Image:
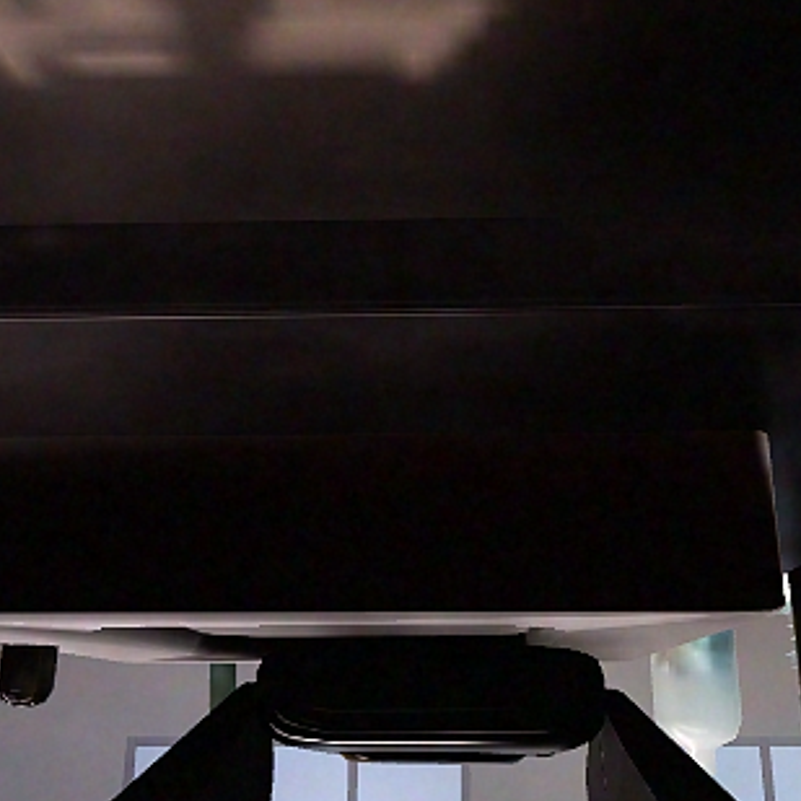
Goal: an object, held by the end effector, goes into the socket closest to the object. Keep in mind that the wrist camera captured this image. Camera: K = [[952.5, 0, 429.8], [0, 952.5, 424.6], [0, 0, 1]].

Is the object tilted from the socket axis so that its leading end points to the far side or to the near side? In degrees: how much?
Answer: 3° to the far side

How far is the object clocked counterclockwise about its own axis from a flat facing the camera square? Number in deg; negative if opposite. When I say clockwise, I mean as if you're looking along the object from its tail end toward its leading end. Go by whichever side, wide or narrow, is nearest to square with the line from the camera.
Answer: +2
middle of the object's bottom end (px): x=433, y=666
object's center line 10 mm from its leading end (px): x=432, y=750
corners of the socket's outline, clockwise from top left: x=63, y=626, x=574, y=625, x=534, y=657, x=205, y=658
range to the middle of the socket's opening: 11.7 cm
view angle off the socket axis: 86°
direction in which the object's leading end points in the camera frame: [0.01, -0.94, 0.35]
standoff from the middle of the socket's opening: 2.0 mm
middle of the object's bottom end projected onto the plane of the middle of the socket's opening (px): x=433, y=649
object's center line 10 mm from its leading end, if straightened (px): x=433, y=750
